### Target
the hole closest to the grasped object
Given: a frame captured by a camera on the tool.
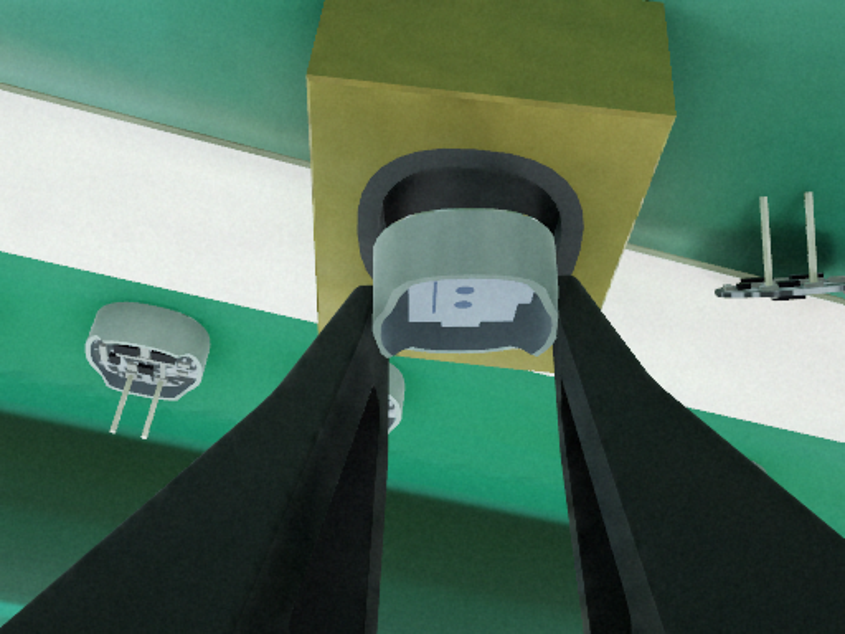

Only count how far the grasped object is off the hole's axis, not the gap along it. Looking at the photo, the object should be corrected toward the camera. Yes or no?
No
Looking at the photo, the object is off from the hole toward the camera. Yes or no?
Yes
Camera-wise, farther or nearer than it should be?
Nearer
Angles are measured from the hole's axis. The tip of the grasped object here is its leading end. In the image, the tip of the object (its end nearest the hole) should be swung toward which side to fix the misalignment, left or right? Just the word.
right
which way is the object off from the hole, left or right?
left
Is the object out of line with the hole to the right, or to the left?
left
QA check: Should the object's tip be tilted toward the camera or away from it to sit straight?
The tip should be tilted 14° away from the camera.
